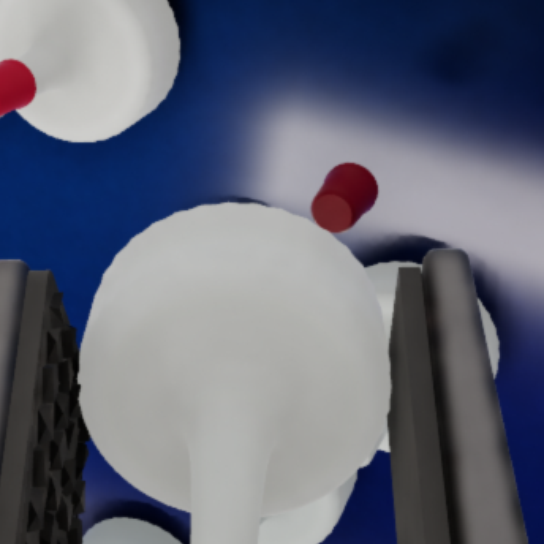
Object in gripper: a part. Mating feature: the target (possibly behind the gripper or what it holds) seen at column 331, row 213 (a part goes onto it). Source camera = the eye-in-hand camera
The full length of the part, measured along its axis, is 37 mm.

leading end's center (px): x=236, y=332
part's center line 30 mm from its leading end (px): x=226, y=510
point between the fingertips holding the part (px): x=230, y=327
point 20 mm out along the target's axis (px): x=286, y=273
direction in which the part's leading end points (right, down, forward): [0.05, -0.43, 0.90]
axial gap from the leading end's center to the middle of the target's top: 0.0365 m
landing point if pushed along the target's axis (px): x=329, y=211
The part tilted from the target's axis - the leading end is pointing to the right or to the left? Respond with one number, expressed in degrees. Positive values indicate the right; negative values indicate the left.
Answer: -20
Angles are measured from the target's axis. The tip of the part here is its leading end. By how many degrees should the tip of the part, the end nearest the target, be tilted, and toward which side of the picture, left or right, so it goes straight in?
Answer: 20° to the right
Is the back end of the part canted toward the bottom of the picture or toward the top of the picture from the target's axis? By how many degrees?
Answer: down, 2°
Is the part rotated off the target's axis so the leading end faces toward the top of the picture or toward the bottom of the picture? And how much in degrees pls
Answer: up, 2°
